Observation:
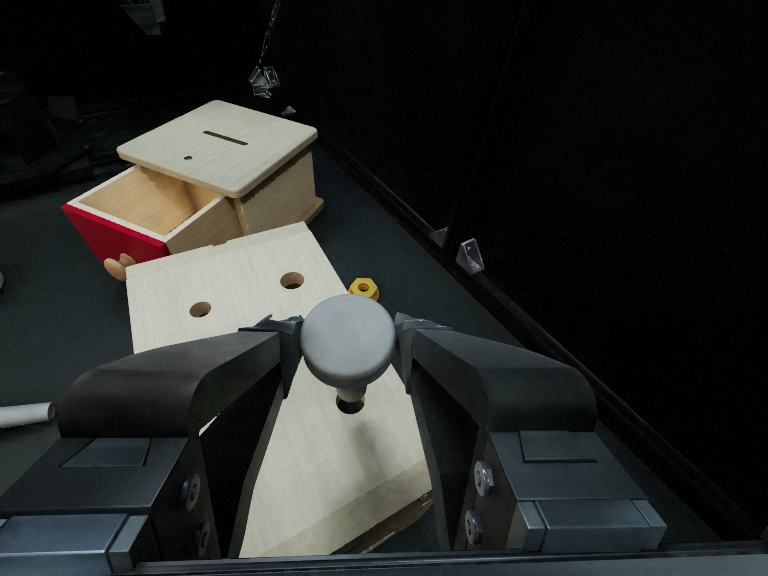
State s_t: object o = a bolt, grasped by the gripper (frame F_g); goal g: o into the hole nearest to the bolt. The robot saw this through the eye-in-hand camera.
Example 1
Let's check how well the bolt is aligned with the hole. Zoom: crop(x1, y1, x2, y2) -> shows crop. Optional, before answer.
crop(250, 300, 430, 480)
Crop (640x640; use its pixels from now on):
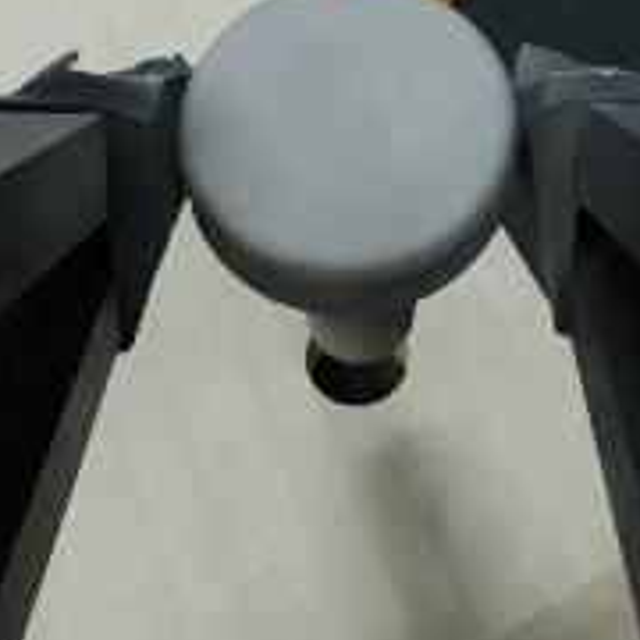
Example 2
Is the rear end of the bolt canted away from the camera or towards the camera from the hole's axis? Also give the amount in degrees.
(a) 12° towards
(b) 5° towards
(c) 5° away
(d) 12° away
b
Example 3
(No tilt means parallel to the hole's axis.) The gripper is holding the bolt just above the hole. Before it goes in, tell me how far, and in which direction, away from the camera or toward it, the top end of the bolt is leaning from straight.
5 degrees, toward the camera
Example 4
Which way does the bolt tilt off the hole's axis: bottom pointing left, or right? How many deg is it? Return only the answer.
Right, 1°
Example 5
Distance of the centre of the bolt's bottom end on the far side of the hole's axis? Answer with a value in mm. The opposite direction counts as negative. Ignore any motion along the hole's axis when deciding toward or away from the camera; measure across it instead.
-4.2
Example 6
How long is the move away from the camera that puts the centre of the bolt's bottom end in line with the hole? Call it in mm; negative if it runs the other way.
4.2
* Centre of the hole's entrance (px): (357, 354)
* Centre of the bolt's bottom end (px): (360, 310)
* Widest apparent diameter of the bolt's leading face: 109 px
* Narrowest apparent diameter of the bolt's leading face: 104 px
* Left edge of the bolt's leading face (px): (306, 311)
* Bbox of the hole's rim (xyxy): [305, 306, 409, 406]
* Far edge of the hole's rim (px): (358, 305)
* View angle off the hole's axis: 23°
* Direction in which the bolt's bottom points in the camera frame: [-0.05, 0.58, 0.81]
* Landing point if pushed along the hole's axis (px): (359, 382)
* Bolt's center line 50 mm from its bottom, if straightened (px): (364, 96)
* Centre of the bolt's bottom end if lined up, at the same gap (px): (358, 282)
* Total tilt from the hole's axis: 6°
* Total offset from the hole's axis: 4.2 mm
